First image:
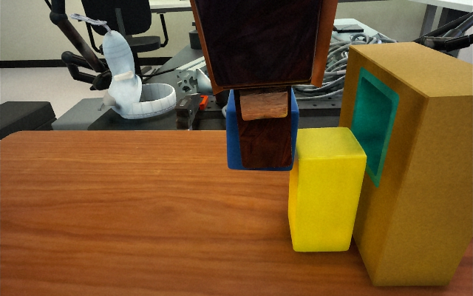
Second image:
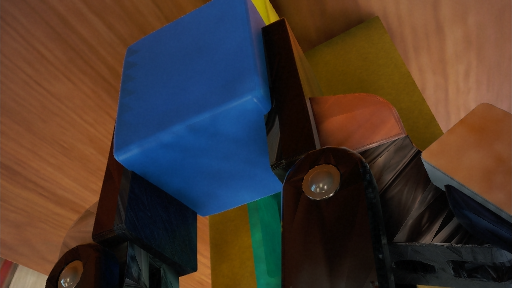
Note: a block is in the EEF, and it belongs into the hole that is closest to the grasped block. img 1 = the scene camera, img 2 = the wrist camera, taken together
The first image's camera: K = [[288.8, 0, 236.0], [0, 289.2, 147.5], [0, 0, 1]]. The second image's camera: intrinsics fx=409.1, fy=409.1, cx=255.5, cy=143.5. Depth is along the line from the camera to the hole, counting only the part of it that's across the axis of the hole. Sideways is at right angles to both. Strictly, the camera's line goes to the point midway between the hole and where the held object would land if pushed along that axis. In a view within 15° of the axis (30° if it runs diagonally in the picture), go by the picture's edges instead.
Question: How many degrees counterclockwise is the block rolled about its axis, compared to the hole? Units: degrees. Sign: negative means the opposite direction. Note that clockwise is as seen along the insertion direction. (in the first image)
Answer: -2

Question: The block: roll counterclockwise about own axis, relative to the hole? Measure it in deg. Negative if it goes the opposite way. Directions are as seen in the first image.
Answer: -2

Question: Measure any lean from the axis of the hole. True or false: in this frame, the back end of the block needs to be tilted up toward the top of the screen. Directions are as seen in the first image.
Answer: False

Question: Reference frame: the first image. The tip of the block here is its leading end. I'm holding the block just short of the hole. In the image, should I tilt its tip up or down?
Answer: Up
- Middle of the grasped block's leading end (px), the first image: [292, 127]
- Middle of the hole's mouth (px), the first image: [368, 124]
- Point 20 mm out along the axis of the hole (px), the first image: [325, 125]
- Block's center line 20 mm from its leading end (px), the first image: [250, 126]
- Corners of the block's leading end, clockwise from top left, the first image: [292, 84], [300, 111], [292, 172], [287, 139]
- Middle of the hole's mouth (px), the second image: [310, 205]
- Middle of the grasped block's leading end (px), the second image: [251, 145]
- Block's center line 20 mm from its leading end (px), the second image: [207, 98]
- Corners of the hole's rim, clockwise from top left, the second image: [253, 178], [348, 138], [384, 240], [268, 279]
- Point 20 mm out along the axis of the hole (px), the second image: [281, 174]
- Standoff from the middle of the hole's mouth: 35.1 mm
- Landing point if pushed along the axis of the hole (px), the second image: [309, 205]
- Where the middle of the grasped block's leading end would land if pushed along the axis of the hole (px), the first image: [369, 124]

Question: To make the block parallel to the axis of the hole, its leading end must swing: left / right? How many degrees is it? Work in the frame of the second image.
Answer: 0°
